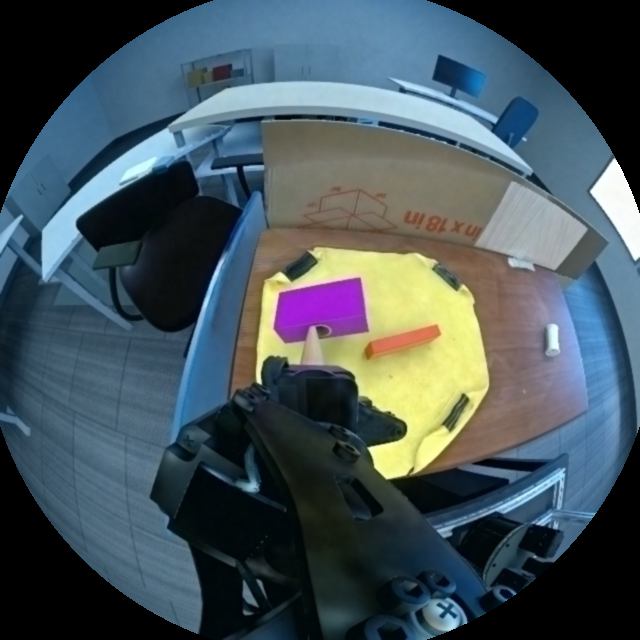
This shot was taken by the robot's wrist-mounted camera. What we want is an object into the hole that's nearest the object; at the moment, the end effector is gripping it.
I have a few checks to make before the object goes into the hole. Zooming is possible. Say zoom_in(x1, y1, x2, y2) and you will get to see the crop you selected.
zoom_in(260, 280, 360, 380)
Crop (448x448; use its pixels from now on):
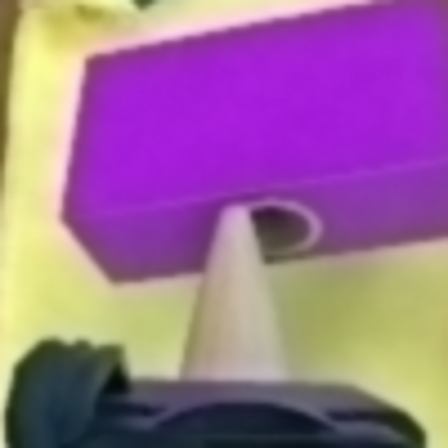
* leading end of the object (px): [235, 204]
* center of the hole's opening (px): [271, 229]
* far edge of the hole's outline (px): [270, 250]
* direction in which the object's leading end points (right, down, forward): [0.02, -0.95, 0.32]
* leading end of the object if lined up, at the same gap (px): [271, 230]
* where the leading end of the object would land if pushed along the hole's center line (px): [235, 203]
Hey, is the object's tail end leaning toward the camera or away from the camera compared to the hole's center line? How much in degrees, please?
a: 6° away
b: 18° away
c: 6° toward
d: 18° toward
b
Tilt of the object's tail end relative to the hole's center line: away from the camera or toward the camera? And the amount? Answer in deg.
18° away
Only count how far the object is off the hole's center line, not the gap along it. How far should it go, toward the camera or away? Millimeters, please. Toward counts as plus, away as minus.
-7.9 mm
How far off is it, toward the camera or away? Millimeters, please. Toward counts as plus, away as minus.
+7.9 mm
